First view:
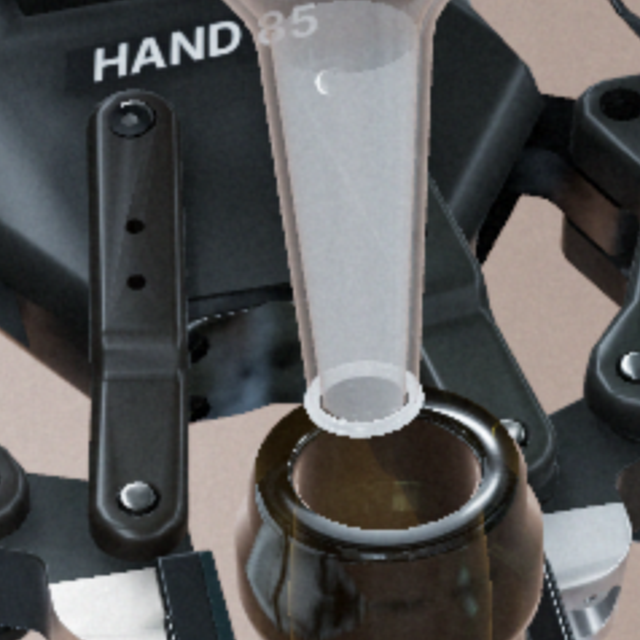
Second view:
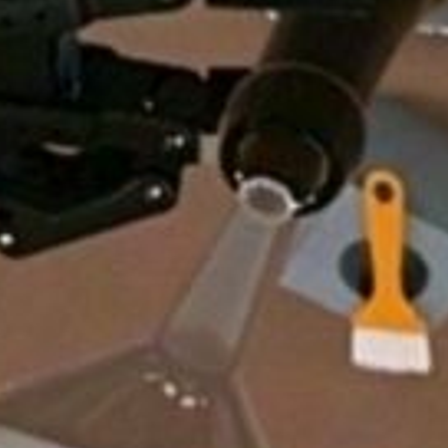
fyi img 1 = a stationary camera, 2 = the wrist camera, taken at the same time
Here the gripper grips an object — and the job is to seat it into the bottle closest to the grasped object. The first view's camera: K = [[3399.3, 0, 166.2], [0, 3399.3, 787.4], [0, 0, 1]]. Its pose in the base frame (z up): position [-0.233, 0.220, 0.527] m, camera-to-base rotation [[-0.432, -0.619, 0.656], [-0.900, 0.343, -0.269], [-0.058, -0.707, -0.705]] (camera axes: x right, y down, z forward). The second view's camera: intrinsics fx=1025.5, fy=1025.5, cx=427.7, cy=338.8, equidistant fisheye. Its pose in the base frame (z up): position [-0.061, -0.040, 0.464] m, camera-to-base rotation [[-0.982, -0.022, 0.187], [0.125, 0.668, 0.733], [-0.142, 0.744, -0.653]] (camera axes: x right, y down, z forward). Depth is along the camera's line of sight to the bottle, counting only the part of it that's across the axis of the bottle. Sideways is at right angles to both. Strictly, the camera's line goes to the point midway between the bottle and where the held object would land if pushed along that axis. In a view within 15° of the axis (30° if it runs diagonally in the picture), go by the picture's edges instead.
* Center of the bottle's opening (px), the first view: (386, 465)
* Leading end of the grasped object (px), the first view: (364, 405)
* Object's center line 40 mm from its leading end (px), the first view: (346, 61)
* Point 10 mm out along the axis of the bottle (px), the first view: (385, 390)
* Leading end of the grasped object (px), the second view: (267, 199)
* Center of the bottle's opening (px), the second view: (279, 169)
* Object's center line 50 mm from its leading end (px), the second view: (182, 378)
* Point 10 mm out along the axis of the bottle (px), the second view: (268, 199)
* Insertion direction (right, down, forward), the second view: [0.14, -0.74, 0.65]
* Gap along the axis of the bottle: 7.9 mm
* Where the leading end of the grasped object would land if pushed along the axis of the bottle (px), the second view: (276, 175)
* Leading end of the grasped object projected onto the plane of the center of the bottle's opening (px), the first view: (365, 464)
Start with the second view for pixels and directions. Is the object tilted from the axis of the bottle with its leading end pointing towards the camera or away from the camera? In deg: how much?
Towards, 1.6°
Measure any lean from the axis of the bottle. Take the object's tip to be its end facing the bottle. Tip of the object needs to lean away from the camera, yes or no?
Yes
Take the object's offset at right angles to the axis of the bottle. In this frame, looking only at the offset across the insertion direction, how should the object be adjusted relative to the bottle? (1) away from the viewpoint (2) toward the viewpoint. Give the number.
2
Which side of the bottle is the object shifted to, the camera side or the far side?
The far side, 2.2 mm.
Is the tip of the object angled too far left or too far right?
Too far right
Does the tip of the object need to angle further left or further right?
Further left
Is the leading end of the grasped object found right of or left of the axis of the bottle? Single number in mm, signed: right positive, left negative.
-0.2
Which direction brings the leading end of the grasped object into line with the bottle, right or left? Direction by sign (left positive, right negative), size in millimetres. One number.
-0.2
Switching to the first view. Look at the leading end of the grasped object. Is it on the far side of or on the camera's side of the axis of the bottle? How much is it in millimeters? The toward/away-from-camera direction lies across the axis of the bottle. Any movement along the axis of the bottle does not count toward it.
Far side, 0.3 mm
